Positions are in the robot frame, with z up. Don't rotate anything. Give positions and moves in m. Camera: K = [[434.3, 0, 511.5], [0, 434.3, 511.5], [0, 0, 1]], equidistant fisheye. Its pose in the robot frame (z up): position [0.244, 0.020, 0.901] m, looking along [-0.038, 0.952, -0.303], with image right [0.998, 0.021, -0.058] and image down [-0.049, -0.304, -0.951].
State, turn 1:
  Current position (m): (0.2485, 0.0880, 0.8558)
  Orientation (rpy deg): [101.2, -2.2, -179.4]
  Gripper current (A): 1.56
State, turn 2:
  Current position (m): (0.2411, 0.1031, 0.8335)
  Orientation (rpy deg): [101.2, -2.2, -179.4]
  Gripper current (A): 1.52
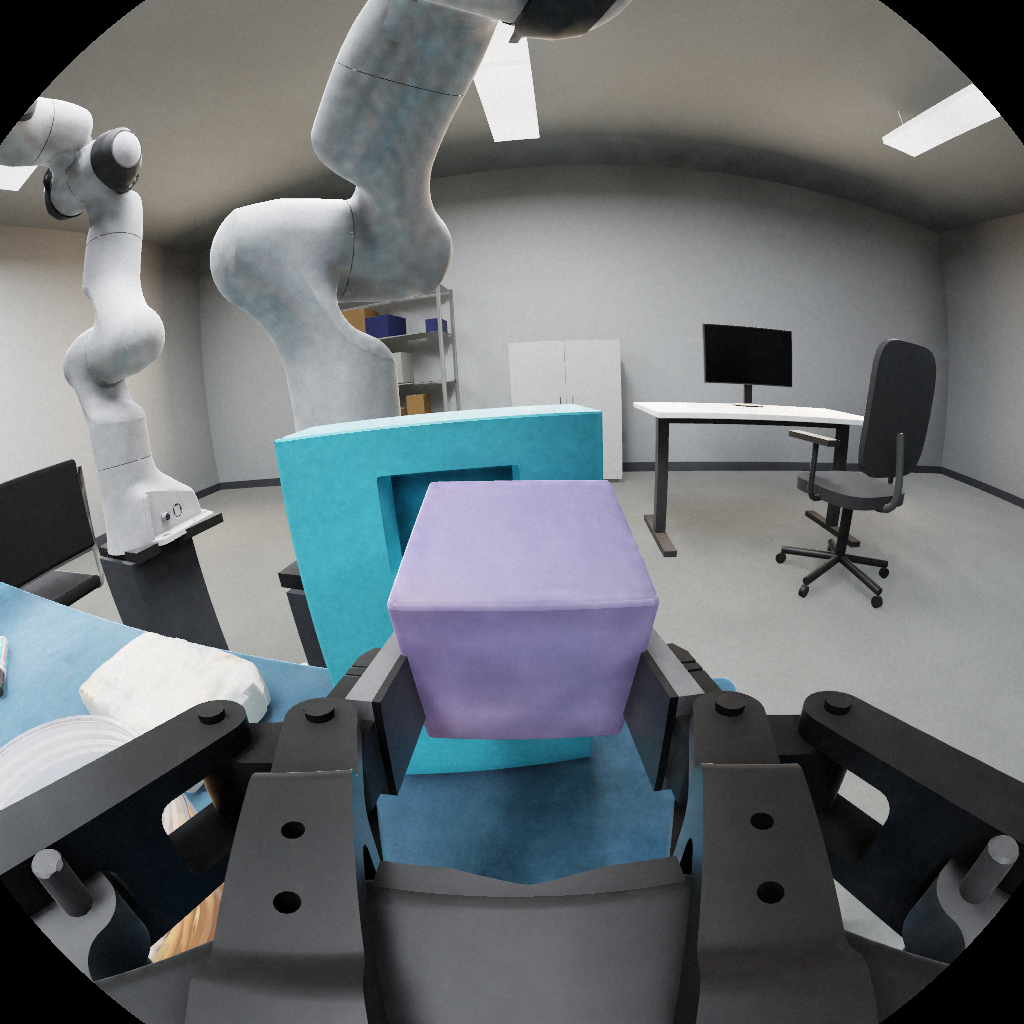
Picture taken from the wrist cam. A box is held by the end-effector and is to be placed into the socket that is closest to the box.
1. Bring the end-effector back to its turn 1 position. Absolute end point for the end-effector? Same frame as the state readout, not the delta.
(0.2485, 0.0880, 0.8558)
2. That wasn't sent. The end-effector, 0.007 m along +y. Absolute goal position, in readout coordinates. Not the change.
(0.2411, 0.1101, 0.8335)
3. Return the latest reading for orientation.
[101.2, -2.2, -179.4]
